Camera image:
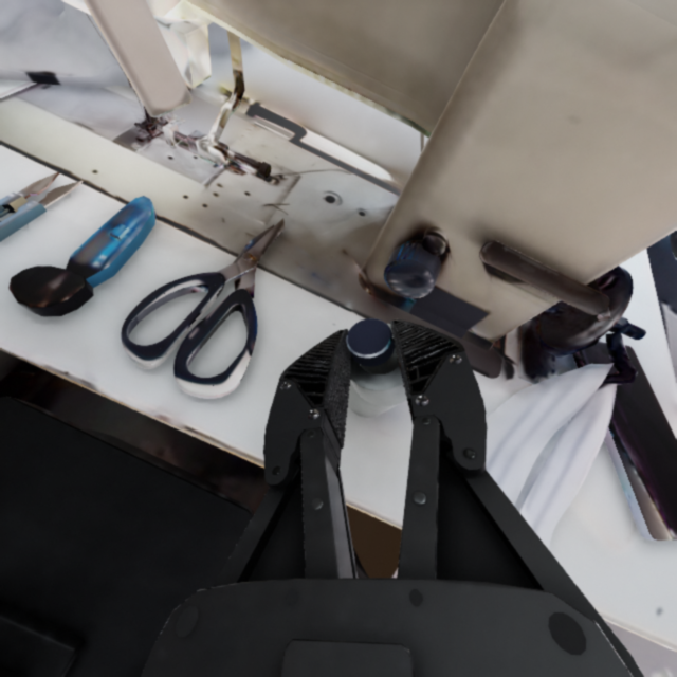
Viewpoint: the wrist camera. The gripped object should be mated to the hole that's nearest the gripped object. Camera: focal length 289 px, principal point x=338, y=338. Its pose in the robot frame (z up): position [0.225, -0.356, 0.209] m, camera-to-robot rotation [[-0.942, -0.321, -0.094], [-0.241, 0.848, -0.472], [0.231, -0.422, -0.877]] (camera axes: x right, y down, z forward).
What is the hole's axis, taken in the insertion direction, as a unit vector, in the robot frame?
[-0.49, 0.00, -0.87]
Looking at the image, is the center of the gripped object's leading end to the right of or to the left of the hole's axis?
Left
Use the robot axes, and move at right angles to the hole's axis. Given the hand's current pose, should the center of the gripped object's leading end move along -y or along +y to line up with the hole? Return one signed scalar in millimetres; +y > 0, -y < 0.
1
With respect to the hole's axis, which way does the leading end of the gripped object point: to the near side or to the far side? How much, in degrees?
Far side, 1 degree
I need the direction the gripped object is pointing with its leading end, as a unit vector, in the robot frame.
[-0.48, -0.01, -0.88]
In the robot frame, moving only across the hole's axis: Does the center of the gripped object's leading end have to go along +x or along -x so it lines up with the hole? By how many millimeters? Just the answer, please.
-x, 3 mm
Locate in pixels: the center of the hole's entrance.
x=379, y=354
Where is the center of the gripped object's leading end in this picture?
x=372, y=347
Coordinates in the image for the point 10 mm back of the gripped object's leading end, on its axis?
x=369, y=339
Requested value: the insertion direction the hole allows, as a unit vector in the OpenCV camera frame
[0.26, 0.53, 0.81]
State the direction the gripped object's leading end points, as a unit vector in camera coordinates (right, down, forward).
[0.25, 0.51, 0.82]
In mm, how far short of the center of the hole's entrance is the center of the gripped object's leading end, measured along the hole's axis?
6 mm
